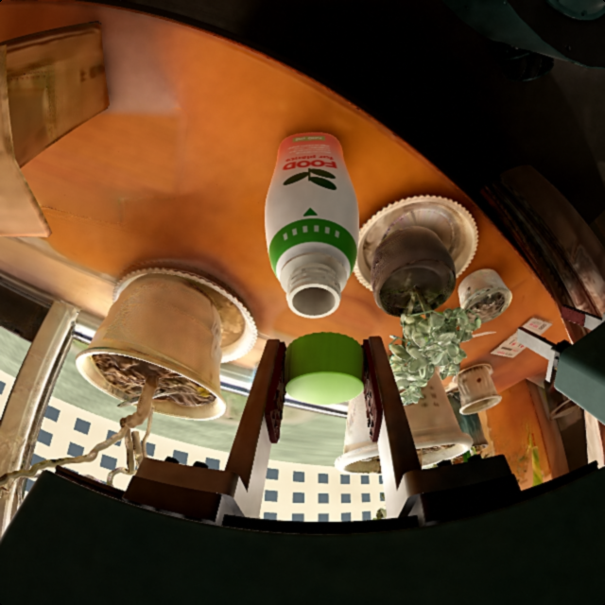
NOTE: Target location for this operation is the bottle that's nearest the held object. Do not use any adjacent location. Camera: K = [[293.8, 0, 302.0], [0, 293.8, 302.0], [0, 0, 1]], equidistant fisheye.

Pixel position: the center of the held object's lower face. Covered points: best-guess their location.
(324, 354)

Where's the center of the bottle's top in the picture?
(313, 302)

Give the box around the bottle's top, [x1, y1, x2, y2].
[287, 283, 339, 318]

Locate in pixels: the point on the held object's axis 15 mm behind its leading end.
(324, 387)

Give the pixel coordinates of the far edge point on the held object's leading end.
(323, 372)

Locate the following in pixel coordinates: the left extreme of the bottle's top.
(287, 302)

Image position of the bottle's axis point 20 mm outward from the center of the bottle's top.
(314, 337)

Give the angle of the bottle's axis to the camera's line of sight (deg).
49°

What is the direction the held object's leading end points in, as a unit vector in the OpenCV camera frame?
[0.02, -0.74, 0.67]

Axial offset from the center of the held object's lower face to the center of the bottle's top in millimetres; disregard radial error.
29.9 mm

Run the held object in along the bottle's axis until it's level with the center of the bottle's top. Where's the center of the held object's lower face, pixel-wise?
(322, 299)

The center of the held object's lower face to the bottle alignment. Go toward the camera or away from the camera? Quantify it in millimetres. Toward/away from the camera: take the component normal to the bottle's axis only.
away, 1.7 mm

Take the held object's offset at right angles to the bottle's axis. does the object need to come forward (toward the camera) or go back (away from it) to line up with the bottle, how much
back, 1.7 mm
